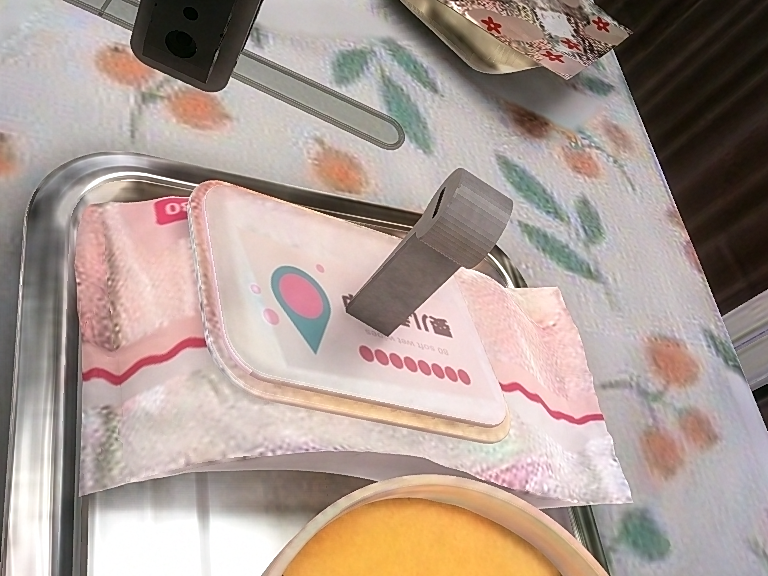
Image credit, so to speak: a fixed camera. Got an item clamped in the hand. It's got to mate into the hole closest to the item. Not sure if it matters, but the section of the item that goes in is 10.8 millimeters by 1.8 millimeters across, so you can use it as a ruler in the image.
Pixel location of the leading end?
x=404, y=140

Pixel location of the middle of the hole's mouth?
x=438, y=202

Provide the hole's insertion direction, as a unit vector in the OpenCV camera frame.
[0.84, 0.51, 0.20]

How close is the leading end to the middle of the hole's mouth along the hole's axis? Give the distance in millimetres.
15.8 mm

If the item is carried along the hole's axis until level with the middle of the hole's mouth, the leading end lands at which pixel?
x=458, y=175

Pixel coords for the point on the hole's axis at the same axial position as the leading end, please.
x=384, y=168

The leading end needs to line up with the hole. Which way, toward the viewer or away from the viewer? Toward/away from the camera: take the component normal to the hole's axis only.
away

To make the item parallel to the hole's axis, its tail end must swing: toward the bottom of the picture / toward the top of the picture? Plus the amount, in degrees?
up, 8.4°

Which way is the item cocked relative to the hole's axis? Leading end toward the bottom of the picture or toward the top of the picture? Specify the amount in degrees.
up, 8.4°

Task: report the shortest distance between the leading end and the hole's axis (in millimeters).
8.5 mm
